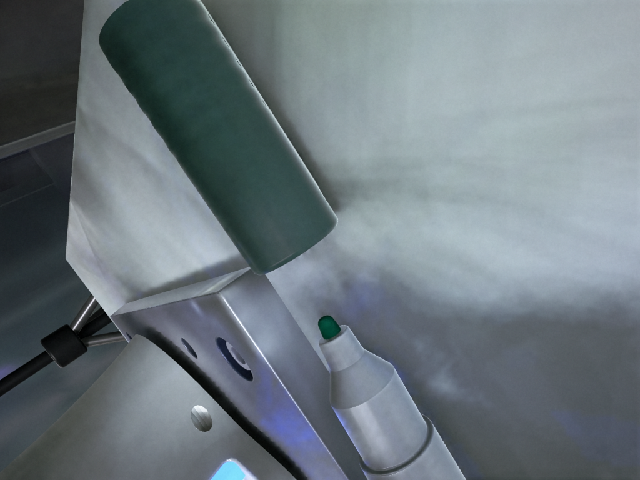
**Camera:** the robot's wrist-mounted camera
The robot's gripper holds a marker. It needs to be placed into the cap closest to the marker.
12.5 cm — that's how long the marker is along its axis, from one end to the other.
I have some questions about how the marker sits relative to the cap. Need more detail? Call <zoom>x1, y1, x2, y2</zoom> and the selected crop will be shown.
<zoom>110, 100, 430, 420</zoom>
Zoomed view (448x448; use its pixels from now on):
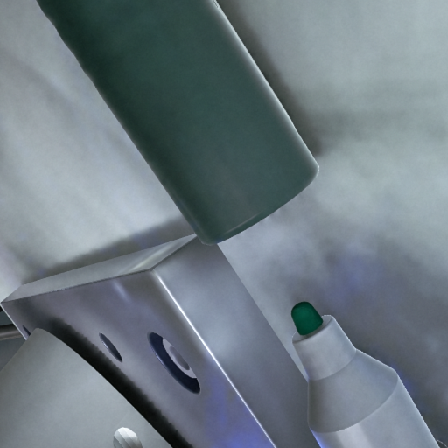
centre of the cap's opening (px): (262, 206)
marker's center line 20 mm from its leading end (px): (365, 420)
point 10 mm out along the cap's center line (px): (305, 272)
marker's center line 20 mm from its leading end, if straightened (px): (368, 410)
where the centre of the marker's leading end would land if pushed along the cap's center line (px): (236, 212)
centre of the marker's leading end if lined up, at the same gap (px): (331, 311)

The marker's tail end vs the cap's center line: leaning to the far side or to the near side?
near side

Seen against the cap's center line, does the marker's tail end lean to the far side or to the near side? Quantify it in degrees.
near side, 5°

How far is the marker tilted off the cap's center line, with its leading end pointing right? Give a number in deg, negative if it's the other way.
4

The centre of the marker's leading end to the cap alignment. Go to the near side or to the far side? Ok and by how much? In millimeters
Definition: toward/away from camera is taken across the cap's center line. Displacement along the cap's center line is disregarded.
near side, 10 mm

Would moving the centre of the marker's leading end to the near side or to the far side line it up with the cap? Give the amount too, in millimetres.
near side, 10 mm
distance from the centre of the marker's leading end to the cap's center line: 10 mm
